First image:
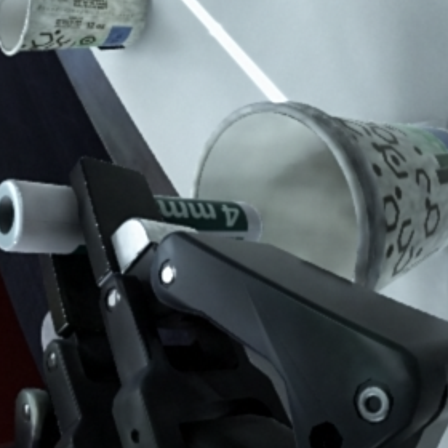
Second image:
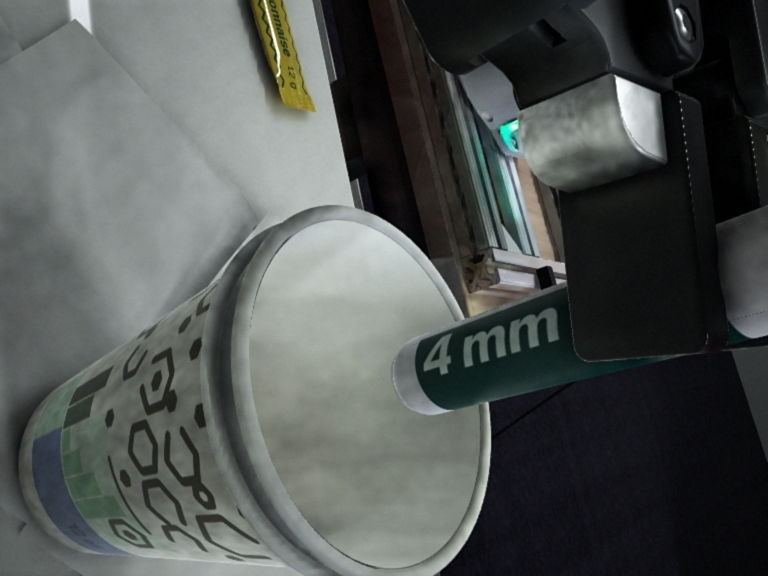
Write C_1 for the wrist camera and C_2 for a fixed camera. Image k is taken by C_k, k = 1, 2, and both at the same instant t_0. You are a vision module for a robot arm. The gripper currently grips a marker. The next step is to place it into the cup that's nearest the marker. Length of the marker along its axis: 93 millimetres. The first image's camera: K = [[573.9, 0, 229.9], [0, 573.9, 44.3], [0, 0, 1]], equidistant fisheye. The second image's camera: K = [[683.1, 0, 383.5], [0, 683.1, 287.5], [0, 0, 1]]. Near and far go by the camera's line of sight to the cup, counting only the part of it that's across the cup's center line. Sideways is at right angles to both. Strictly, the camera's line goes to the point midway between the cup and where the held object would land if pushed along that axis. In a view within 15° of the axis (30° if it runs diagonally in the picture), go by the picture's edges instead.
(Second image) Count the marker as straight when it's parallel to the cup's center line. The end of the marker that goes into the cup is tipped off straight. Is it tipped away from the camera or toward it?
away

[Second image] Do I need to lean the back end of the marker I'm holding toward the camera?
No.

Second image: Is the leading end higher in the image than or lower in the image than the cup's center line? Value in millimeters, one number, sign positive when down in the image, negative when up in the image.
0.9
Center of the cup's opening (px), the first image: [263, 225]
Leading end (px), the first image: [246, 227]
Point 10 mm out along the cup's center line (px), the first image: [243, 229]
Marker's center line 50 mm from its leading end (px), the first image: [136, 224]
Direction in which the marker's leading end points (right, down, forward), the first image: [0.65, 0.24, 0.72]
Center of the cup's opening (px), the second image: [388, 382]
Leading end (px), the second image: [415, 378]
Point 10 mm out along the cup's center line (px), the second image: [422, 372]
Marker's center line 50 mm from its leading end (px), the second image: [598, 322]
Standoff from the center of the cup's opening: 7.6 mm
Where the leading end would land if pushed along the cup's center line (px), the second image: [390, 386]
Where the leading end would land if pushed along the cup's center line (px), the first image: [262, 223]
